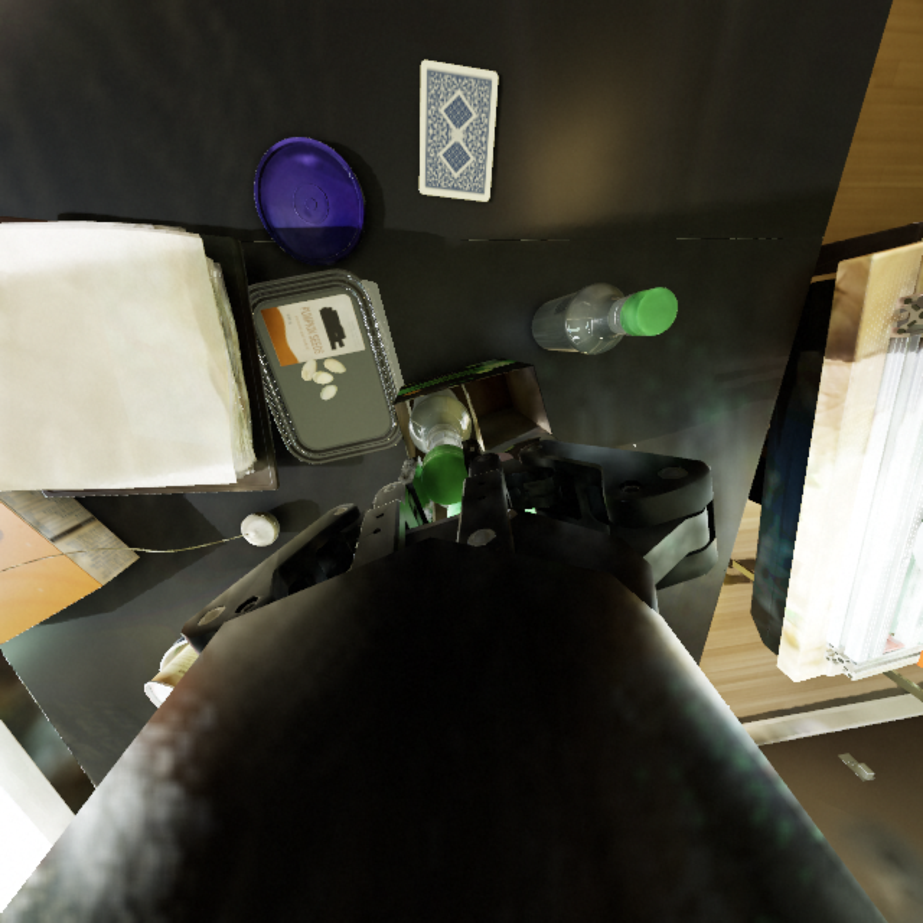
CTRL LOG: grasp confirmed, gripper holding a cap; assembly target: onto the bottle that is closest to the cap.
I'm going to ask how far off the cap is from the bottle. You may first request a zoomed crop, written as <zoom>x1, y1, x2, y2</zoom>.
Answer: <zoom>360, 360, 510, 510</zoom>
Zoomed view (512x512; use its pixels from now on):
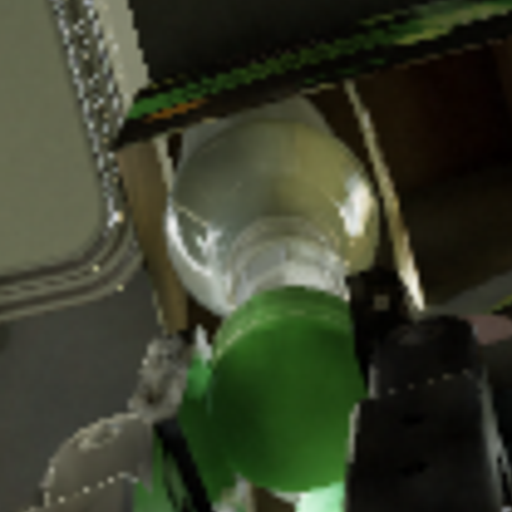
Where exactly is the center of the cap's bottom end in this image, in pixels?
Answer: (295, 365)
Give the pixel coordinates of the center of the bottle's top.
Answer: (292, 315)
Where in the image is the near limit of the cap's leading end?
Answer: (278, 285)
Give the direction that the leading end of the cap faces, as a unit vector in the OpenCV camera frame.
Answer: [-0.06, -0.35, 0.94]
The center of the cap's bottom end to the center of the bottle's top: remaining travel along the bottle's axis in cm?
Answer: Can't tell exactly at this size: probably 3.20 to 5.40 cm. A closer look would help.
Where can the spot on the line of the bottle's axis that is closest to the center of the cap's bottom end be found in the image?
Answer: (310, 391)
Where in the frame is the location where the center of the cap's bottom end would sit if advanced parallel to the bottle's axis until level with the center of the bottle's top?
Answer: (280, 292)
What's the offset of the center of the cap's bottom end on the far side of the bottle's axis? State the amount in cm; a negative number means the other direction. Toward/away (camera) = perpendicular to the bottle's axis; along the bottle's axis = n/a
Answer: -0.47
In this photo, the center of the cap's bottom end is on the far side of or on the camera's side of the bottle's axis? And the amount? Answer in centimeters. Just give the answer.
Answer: camera's side, 0.47 cm
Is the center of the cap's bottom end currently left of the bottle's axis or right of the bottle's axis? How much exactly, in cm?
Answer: left, 0.13 cm
